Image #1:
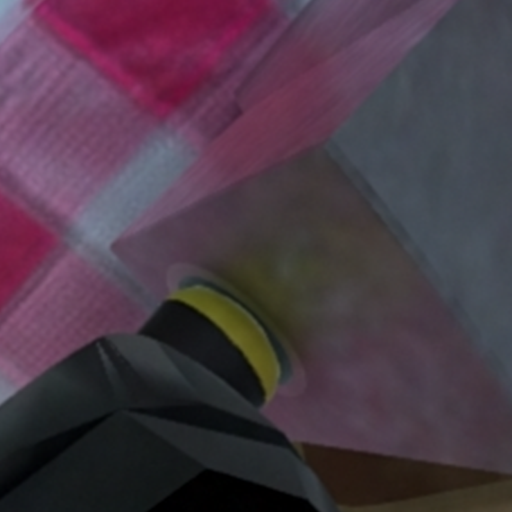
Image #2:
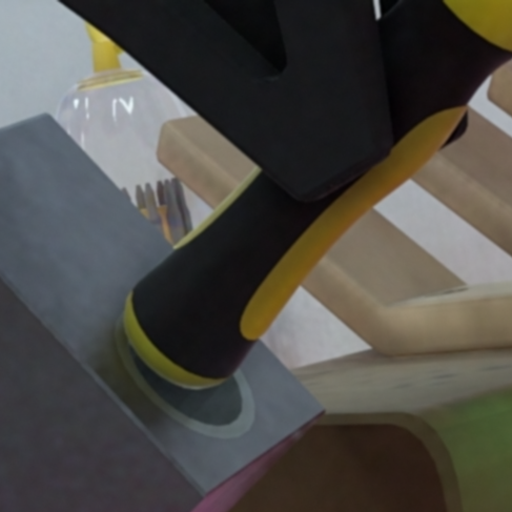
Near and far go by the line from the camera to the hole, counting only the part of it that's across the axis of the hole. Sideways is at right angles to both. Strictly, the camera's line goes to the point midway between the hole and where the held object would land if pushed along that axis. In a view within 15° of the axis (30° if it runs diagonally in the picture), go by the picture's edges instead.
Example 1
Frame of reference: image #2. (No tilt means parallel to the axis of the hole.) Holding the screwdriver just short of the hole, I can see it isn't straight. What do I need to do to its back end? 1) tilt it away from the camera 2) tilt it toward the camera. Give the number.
1
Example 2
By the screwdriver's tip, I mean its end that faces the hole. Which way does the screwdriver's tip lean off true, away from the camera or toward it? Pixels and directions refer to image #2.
Away
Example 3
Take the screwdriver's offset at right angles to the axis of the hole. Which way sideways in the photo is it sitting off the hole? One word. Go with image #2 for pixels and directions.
left
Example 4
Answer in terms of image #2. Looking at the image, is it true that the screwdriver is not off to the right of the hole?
Yes
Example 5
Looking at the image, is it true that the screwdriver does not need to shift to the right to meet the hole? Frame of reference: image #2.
No
